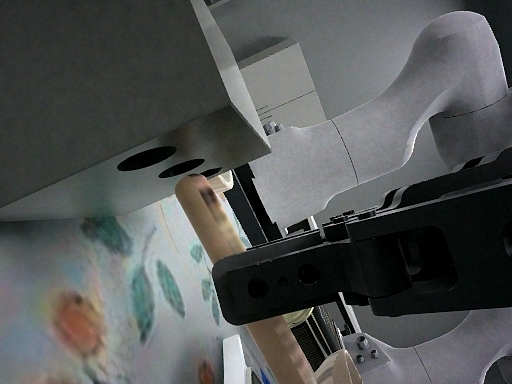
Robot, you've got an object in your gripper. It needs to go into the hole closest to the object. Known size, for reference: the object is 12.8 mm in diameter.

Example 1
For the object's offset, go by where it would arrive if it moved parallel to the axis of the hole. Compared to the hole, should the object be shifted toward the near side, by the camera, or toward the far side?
Toward the near side, 4.5 mm.

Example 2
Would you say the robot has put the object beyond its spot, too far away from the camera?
Yes

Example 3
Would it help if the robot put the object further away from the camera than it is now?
No

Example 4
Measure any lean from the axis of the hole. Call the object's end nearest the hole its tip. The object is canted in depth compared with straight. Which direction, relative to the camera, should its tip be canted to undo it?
Toward the camera

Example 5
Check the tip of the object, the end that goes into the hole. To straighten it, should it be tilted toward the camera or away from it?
Toward the camera

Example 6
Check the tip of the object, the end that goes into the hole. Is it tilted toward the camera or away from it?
Away from it

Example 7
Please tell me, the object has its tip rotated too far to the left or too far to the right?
Too far to the left.
